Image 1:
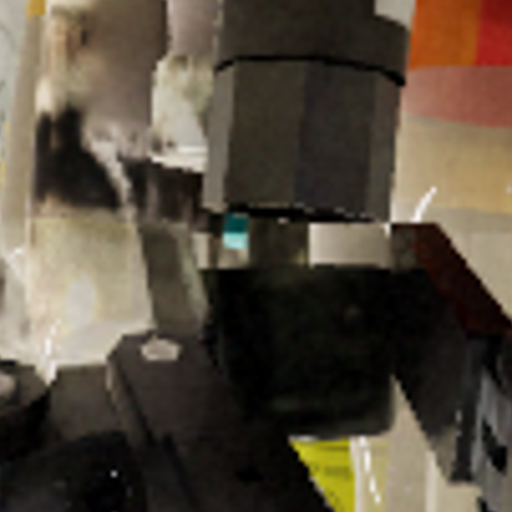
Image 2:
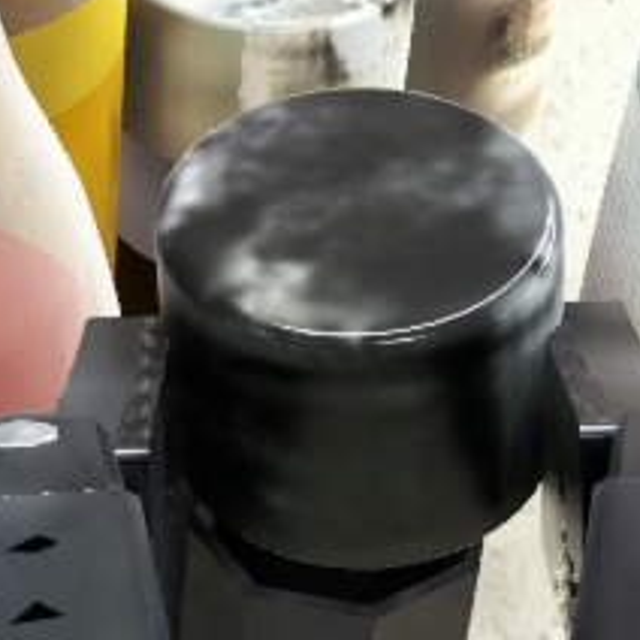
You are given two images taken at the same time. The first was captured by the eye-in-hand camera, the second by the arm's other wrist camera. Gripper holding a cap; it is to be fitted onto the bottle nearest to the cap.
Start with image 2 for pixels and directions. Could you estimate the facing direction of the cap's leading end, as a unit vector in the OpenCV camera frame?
[-0.01, 0.80, 0.60]

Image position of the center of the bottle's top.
[340, 497]

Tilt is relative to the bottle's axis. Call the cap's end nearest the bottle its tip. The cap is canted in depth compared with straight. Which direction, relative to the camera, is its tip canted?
Away from the camera

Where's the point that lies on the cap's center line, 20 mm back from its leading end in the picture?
[359, 245]

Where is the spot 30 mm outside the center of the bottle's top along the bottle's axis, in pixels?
[373, 231]

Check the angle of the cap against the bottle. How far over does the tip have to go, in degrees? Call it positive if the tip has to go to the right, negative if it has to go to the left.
-7°

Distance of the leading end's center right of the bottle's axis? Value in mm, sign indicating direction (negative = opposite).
+1

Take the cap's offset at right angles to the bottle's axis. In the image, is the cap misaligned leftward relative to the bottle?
No

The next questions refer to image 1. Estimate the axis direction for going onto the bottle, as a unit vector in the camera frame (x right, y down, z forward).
[0.10, -0.99, 0.08]

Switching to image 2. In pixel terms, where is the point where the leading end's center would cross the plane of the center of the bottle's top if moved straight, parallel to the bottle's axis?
[356, 493]

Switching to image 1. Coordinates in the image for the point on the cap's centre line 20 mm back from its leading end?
[284, 403]

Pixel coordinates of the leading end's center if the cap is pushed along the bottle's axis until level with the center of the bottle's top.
[283, 214]

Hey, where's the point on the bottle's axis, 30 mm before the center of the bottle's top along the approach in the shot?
[276, 413]

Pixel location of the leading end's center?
[278, 270]

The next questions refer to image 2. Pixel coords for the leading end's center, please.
[365, 421]

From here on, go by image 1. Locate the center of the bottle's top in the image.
[293, 214]

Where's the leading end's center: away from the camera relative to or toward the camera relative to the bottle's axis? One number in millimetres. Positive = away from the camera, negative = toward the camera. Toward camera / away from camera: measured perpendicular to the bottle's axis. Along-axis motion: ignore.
0
